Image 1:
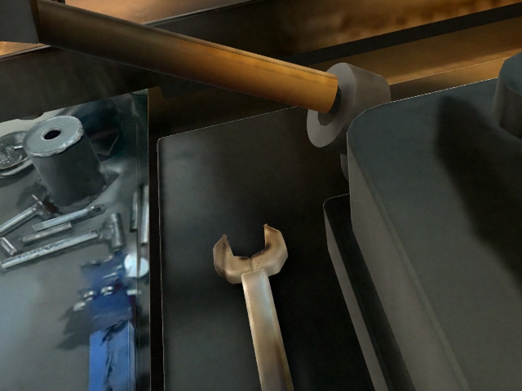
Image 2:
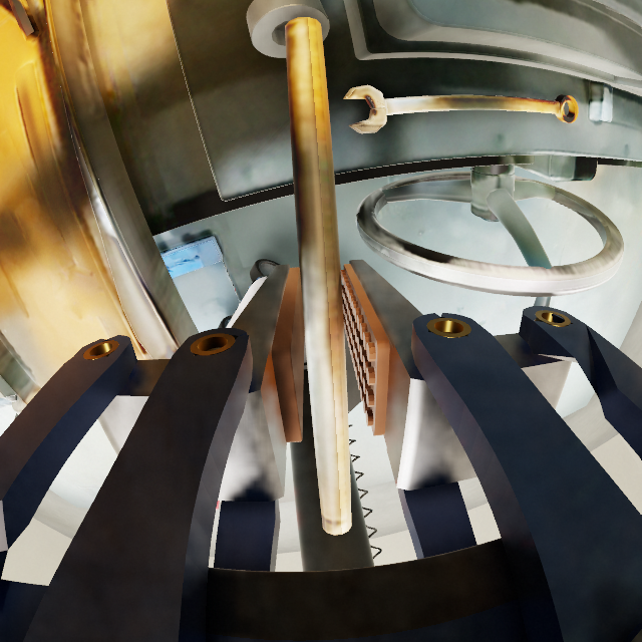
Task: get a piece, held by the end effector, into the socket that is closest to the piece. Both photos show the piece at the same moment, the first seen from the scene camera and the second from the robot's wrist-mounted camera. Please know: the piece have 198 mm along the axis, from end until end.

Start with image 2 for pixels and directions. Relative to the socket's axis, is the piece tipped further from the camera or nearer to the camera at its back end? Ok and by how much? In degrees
further, 7 degrees
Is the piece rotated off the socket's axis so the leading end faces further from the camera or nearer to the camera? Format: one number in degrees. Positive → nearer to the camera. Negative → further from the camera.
7
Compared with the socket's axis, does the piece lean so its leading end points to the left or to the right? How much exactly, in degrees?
right, 11 degrees
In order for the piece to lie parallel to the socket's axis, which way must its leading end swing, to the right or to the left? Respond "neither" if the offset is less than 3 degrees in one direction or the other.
left
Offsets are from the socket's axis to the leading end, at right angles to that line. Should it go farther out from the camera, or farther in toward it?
Farther out from the camera, 5.1 mm.
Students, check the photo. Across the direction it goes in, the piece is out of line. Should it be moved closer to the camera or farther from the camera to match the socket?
Farther
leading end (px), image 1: (330, 94)
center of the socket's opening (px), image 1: (329, 105)
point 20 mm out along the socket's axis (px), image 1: (277, 89)
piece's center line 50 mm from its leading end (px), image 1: (178, 55)
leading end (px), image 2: (303, 27)
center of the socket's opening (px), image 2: (291, 33)
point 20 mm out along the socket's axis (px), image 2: (302, 67)
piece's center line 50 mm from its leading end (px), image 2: (311, 146)
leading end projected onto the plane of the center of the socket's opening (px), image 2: (300, 21)
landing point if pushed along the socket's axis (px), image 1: (340, 97)
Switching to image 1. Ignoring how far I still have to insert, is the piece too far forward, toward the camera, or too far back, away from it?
It's too far forward.
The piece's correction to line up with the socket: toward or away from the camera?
Away
